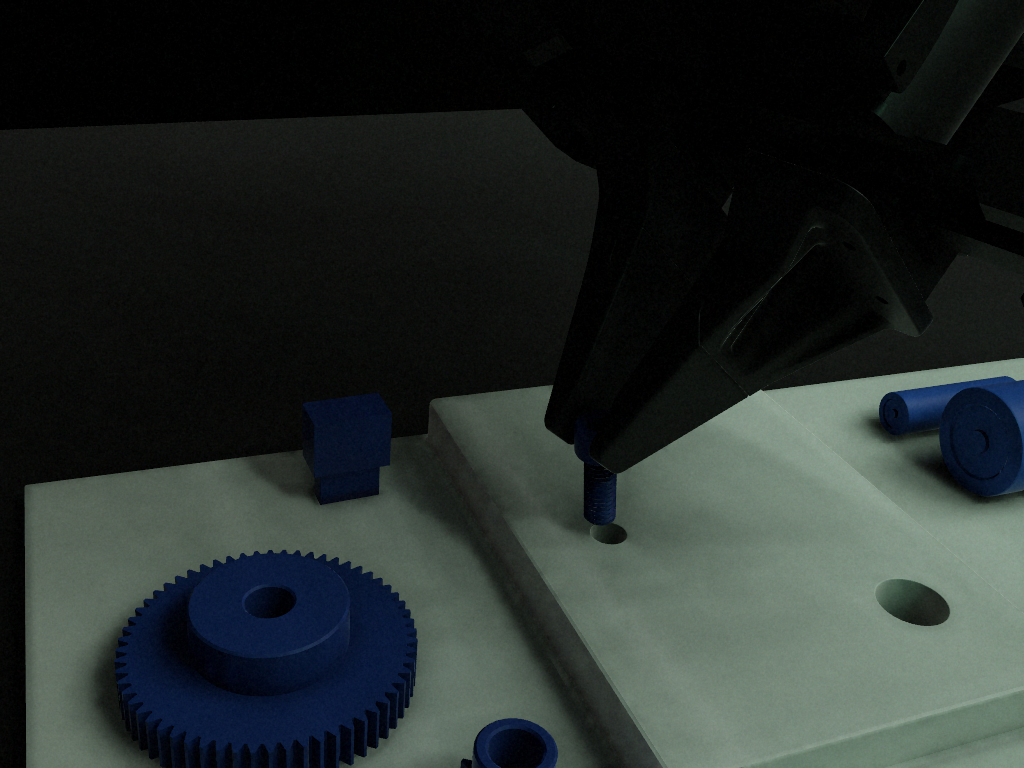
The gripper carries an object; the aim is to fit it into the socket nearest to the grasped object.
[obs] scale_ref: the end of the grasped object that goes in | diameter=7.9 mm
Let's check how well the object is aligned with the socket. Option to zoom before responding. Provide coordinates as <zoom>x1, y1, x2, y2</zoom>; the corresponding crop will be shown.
<zoom>530, 400, 670, 540</zoom>
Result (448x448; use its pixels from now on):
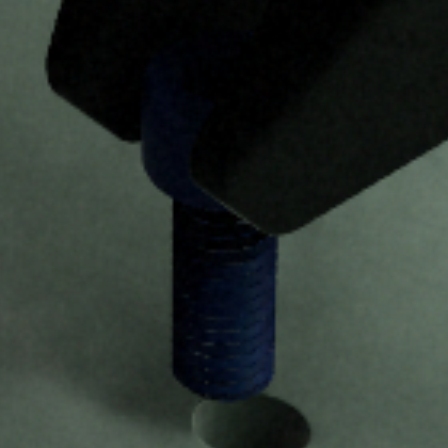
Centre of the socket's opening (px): x=251, y=424
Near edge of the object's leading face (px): x=217, y=405
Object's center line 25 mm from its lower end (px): x=226, y=106
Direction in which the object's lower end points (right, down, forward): [0.03, 0.84, 0.55]
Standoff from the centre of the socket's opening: 5 mm
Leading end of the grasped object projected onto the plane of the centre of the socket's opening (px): x=214, y=425
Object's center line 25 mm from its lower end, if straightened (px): x=264, y=91

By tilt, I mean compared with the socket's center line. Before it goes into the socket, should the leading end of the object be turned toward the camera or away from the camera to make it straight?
toward

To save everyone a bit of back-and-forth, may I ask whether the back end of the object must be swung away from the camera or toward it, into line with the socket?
Away

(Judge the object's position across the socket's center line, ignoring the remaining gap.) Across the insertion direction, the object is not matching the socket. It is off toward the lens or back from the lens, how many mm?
Toward the lens, 1 mm.

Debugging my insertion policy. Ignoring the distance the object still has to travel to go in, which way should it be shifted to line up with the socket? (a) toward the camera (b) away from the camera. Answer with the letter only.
b

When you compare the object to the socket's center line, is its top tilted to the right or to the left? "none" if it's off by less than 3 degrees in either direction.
Left
